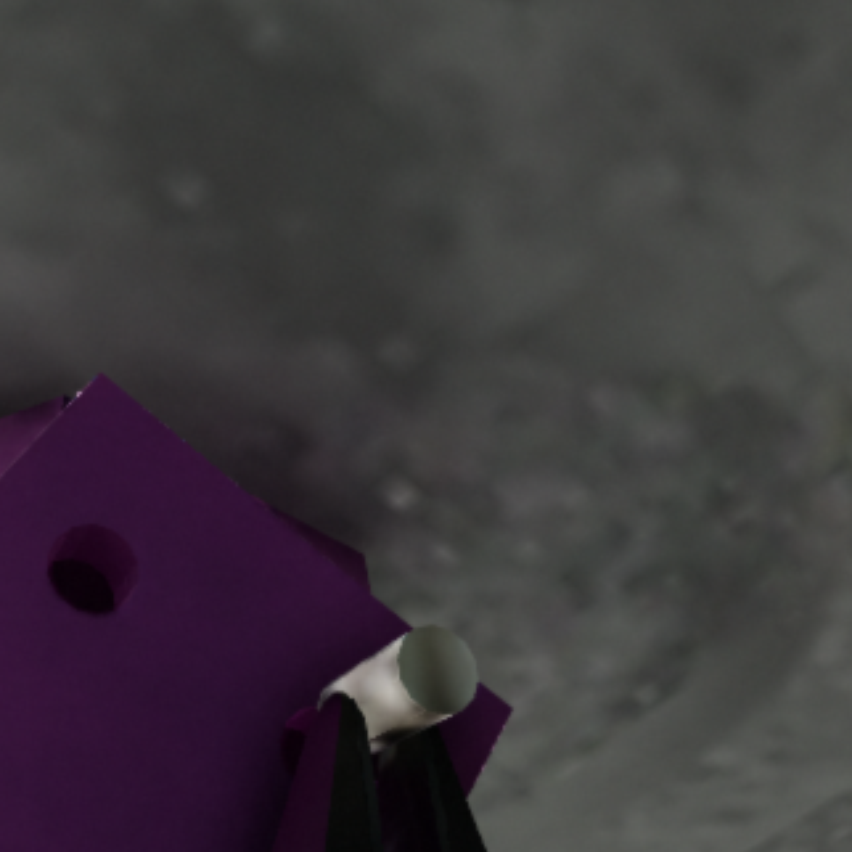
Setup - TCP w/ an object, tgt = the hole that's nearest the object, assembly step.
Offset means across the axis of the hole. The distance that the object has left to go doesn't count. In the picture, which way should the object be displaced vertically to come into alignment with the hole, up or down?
Down

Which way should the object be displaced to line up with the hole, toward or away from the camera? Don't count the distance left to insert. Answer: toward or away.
toward
